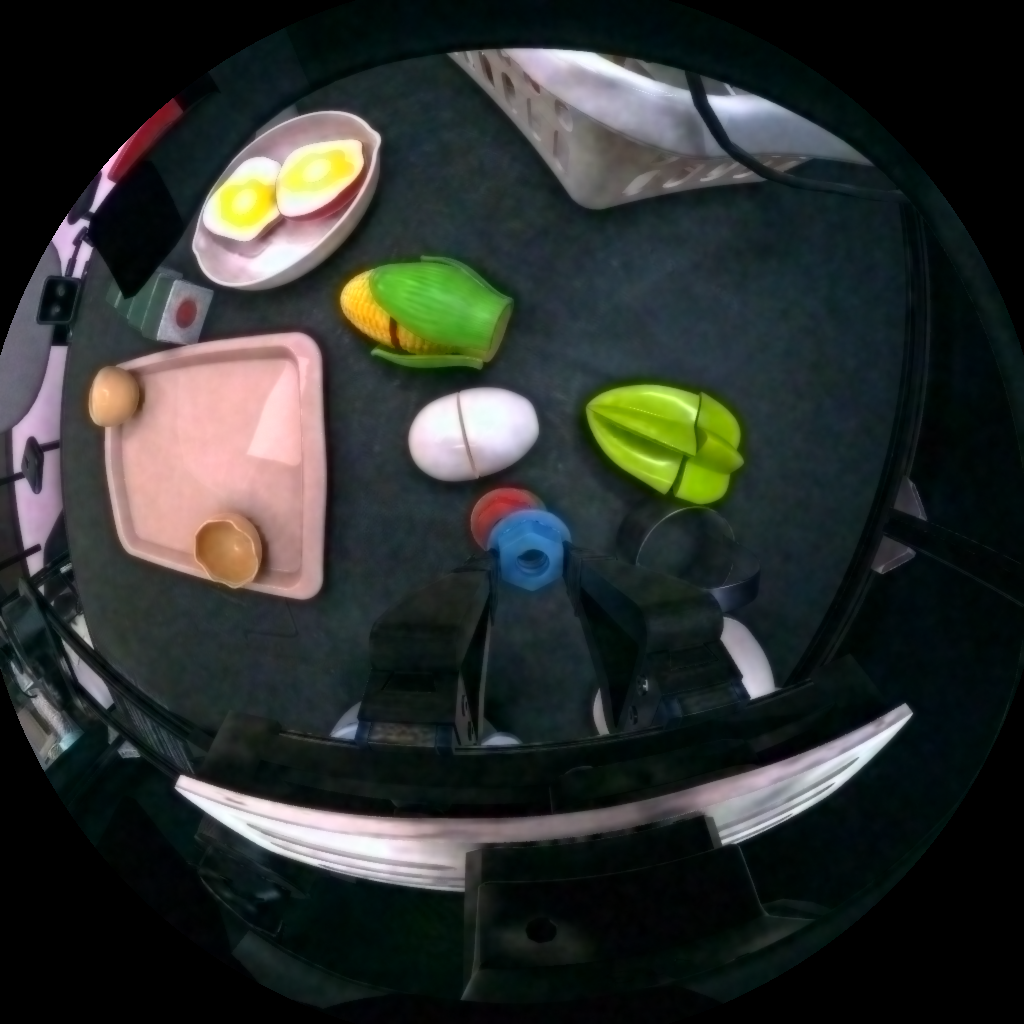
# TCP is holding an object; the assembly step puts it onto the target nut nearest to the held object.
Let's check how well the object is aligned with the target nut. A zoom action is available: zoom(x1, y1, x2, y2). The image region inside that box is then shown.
zoom(460, 450, 650, 640)
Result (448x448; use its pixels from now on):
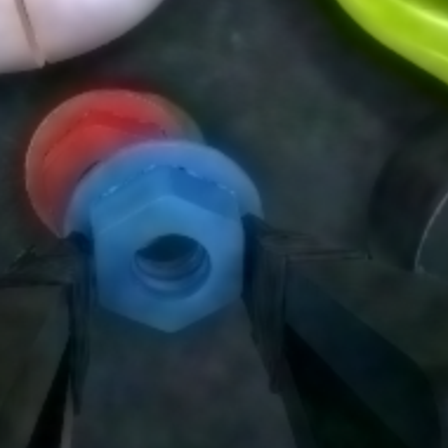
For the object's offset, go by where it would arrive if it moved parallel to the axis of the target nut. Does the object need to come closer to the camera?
Yes.
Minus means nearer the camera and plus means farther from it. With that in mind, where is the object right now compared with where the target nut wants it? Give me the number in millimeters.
+2.5 mm
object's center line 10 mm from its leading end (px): (168, 258)
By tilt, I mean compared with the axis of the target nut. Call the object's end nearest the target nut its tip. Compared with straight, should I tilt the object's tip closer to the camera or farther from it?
Farther from the camera.
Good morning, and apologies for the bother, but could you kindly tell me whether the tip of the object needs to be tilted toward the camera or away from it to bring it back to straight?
Away
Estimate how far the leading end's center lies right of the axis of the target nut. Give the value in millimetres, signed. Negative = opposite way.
8.6
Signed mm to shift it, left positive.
8.6 mm
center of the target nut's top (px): (112, 192)
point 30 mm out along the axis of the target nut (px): (112, 254)
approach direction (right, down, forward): [-0.02, -0.26, 0.96]
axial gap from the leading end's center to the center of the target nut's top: 13.1 mm
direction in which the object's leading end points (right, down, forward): [-0.04, -0.44, 0.89]
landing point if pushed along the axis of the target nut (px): (159, 201)
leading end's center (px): (163, 225)
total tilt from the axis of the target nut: 11.2 degrees
